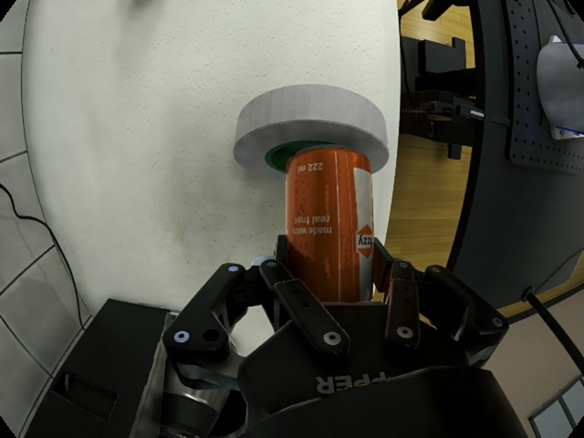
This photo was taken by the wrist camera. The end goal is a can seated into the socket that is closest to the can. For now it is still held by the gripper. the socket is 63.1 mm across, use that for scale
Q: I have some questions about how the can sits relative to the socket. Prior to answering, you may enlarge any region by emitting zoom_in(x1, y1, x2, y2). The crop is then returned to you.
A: zoom_in(170, 20, 480, 330)
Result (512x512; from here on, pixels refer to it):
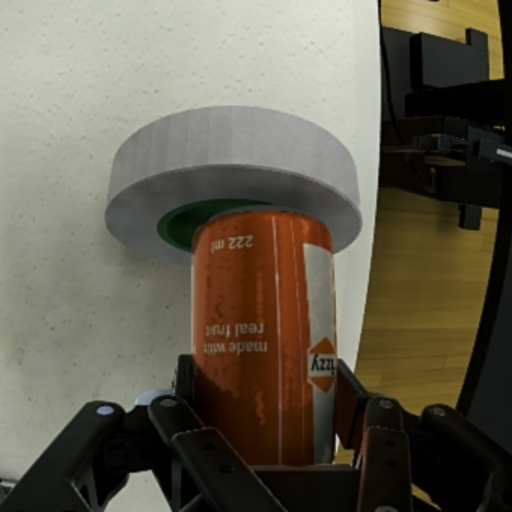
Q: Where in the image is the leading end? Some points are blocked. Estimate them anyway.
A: (261, 225)
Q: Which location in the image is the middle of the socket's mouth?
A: (233, 233)
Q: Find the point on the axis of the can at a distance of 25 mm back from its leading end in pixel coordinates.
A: (263, 284)
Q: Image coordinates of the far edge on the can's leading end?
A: (259, 242)
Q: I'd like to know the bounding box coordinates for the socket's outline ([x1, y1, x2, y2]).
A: [166, 203, 300, 255]
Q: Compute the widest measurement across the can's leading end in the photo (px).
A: 116 px
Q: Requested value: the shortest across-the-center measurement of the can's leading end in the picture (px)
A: 39 px
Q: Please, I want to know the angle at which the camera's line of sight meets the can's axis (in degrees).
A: 70.2°
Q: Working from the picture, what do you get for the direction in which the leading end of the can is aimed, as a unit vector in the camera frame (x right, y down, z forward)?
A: [0.01, -1.00, 0.09]
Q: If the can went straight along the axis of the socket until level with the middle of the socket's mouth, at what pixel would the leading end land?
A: (261, 214)
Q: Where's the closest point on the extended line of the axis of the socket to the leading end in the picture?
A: (233, 243)
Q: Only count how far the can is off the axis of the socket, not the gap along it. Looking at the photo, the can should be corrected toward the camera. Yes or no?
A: No
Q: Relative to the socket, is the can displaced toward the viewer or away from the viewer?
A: Toward the viewer
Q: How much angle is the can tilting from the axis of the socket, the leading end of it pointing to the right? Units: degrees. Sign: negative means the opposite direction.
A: -1.6
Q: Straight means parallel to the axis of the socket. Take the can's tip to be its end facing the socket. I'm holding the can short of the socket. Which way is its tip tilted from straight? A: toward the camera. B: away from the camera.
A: A
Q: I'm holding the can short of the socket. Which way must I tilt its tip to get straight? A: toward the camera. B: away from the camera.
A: B
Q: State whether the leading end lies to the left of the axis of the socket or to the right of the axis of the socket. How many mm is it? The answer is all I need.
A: Right, 12 mm
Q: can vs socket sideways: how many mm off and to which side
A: 12 mm, right
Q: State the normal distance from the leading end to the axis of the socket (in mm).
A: 25 mm
